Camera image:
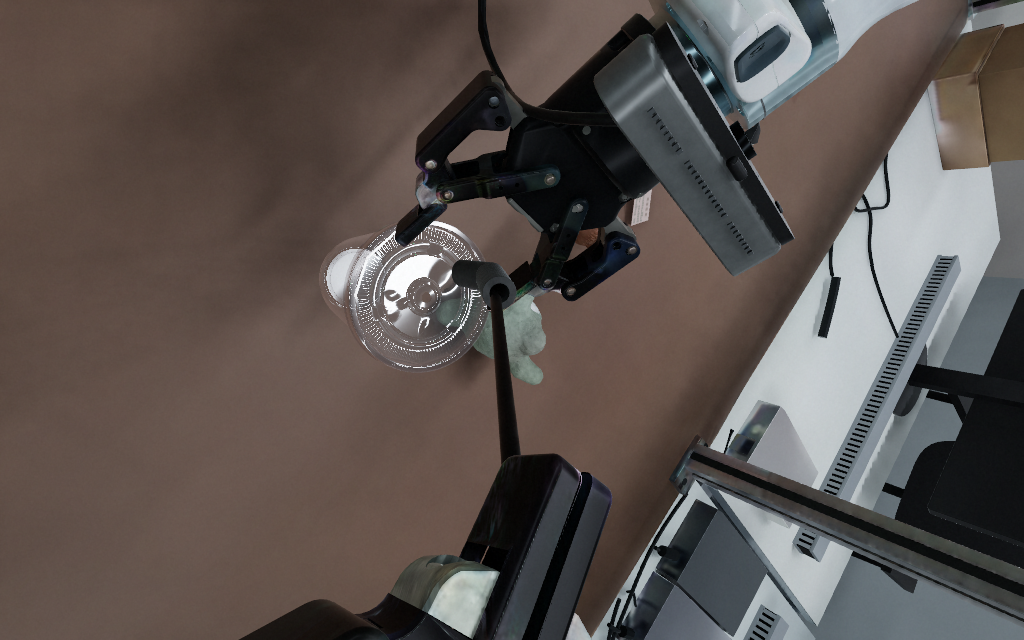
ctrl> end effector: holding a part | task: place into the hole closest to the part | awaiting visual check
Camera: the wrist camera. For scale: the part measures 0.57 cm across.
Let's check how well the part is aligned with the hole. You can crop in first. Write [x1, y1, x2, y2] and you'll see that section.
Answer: [440, 240, 540, 340]
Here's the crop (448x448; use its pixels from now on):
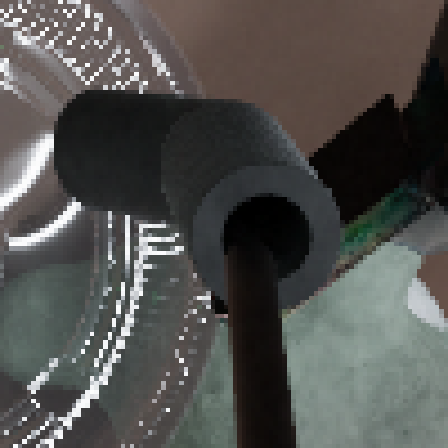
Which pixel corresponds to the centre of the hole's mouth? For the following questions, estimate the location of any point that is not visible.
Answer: (266, 238)
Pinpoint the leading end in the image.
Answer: (249, 263)
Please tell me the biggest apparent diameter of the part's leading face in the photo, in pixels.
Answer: 49 px
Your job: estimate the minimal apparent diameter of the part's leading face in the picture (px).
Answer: 46 px
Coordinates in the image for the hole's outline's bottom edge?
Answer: (267, 282)
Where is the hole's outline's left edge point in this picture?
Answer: (221, 240)
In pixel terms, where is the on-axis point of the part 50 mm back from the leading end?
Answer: (265, 431)
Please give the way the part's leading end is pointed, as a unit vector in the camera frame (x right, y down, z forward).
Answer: [-0.06, -0.36, 0.93]
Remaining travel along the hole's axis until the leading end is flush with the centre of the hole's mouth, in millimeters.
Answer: Unclear from nearly end-on: roughly 0 to 26 mm. A look from the side would settle it.
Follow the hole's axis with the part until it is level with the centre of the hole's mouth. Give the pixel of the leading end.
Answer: (240, 245)
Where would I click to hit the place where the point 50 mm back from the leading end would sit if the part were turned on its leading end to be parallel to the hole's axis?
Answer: (311, 386)
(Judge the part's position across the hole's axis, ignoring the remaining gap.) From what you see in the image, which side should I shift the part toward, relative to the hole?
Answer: The right
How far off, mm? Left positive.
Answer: 3.2 mm
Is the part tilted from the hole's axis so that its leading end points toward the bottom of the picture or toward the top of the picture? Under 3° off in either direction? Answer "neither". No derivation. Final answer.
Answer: up
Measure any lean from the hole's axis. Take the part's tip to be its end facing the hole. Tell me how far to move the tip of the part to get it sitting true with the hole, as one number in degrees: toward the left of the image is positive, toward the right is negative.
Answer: 5.0°
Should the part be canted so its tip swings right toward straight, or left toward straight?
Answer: Left
